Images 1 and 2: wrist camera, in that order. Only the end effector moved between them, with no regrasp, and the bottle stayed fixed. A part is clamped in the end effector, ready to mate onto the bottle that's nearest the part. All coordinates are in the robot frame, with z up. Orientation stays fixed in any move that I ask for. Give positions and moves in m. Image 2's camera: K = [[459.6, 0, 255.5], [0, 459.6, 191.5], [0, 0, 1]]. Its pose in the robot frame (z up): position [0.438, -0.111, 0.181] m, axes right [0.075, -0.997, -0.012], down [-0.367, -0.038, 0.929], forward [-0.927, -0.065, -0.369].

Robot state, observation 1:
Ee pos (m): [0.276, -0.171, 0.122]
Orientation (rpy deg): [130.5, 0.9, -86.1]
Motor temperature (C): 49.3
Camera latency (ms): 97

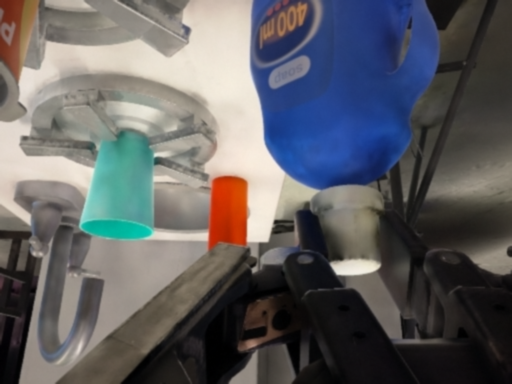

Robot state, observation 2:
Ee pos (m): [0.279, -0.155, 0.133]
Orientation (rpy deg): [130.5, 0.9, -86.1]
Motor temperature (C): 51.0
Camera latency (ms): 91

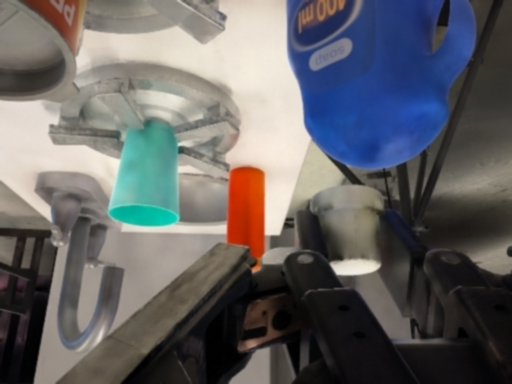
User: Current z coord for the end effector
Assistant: 0.133 m
